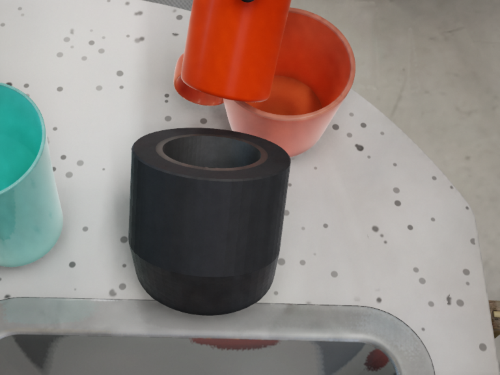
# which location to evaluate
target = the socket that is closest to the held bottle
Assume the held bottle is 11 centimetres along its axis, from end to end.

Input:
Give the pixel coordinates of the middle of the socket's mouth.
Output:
(212, 150)
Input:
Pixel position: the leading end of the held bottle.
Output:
(224, 89)
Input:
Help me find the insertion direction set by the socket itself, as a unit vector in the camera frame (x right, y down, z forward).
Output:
[-0.10, 0.93, 0.36]
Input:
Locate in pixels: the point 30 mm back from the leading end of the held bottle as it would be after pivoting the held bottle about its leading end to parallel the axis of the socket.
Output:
(231, 7)
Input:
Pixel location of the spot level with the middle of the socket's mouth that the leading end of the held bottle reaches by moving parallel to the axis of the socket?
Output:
(220, 137)
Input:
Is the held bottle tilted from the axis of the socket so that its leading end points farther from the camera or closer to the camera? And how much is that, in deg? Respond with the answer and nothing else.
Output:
Closer, 1°
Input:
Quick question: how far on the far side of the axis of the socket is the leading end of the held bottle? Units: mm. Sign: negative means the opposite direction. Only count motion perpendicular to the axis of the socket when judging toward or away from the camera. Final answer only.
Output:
17
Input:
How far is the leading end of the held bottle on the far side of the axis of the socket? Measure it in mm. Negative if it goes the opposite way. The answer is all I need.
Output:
17
